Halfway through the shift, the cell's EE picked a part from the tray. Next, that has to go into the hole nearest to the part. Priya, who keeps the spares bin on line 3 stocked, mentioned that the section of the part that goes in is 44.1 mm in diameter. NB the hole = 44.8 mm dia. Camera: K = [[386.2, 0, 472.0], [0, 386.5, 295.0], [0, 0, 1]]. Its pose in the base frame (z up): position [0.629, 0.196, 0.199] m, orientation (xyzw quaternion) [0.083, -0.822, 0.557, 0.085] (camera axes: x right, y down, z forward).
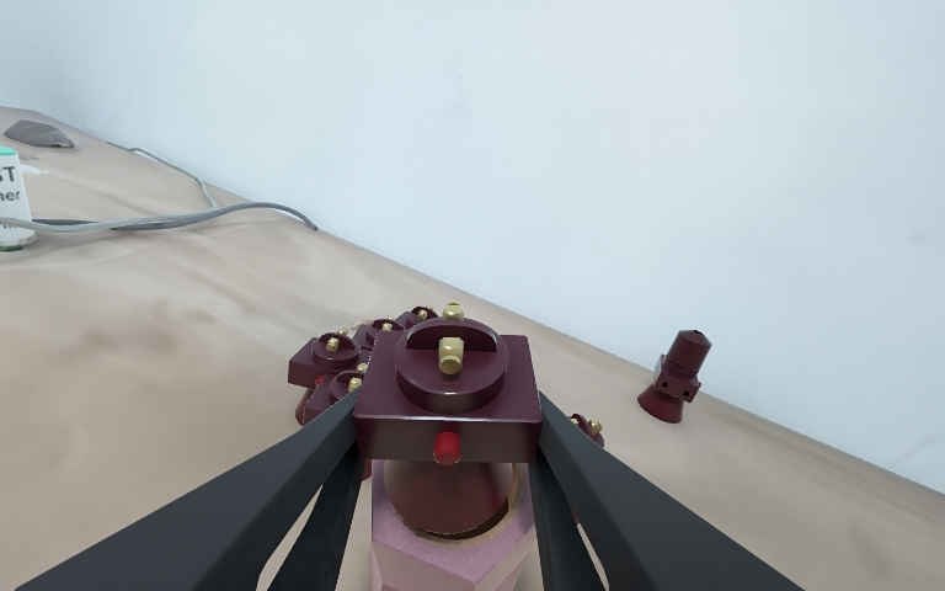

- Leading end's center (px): (448, 466)
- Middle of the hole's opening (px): (456, 471)
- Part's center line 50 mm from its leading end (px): (451, 362)
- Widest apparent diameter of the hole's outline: 124 px
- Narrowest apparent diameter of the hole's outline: 122 px
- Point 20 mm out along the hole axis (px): (459, 442)
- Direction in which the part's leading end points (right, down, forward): [-0.05, 0.82, 0.57]
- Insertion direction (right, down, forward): [-0.07, 0.77, 0.64]
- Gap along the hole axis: 7.6 mm
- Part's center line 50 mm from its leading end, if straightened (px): (454, 374)

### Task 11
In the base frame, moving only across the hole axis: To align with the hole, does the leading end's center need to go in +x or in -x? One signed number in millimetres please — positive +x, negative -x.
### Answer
-2.8

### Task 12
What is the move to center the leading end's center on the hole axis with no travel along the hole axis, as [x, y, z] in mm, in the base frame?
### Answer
[-2.8, -2.3, 1.1]

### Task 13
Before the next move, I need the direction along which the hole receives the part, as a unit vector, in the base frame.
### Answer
[-0.14, -0.31, -0.94]

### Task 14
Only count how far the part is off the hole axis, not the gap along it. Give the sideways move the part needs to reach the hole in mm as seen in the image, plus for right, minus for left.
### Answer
+3.0 mm

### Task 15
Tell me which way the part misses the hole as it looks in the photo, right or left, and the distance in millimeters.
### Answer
Left, 3.0 millimeters

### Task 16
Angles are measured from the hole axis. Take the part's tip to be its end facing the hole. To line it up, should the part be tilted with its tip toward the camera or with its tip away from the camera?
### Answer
Tilt it 5° with its tip away from the camera.

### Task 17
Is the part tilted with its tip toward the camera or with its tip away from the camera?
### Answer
It's tilted 5° with its tip toward the camera.
